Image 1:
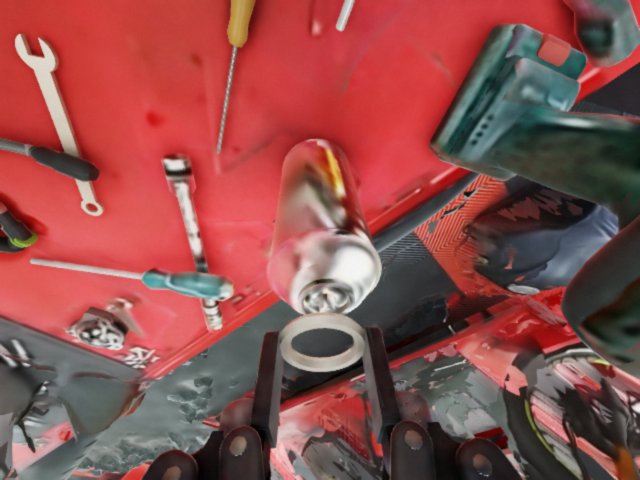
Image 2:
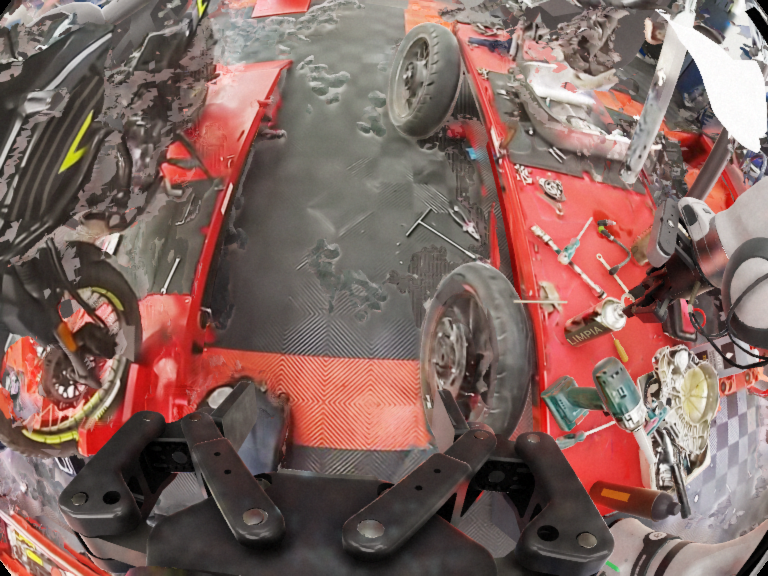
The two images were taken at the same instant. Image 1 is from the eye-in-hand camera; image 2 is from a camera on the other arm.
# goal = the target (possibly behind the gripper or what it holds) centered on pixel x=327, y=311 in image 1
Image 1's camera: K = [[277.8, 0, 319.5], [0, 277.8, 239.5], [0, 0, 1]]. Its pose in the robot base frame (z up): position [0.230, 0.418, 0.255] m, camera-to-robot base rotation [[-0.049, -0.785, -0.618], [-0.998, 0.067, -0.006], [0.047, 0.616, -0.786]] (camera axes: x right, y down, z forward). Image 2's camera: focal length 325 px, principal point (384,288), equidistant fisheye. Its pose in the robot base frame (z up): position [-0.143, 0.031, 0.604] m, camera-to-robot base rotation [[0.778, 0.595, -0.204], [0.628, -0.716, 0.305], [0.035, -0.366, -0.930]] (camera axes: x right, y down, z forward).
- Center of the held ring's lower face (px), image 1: (322,338)
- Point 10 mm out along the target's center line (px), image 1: (328,328)
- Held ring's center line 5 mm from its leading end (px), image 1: (322,348)
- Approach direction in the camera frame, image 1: [-0.05, -0.62, 0.79]
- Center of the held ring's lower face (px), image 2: (628,304)
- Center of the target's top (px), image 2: (622,308)
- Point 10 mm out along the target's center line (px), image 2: (626,307)
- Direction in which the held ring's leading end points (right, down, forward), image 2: [-0.07, 0.36, 0.93]
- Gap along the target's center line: 14.6 mm
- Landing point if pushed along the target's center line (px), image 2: (623,307)
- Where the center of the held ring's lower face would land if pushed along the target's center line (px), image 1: (320,312)
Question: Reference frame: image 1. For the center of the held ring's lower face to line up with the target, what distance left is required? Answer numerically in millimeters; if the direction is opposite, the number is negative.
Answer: -3.4
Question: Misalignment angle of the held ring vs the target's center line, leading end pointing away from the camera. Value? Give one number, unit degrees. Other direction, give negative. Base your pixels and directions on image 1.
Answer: 1
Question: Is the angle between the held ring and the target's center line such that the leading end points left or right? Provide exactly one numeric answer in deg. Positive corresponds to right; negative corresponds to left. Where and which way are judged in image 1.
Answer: 1
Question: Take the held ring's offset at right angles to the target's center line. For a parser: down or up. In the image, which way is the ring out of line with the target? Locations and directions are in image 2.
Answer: up
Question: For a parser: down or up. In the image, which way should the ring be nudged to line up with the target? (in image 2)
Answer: down
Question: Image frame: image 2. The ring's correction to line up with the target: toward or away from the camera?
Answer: Toward
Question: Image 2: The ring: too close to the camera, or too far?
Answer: Too far
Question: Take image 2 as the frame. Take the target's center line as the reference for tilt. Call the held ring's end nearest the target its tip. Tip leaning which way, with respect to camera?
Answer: Toward the camera.
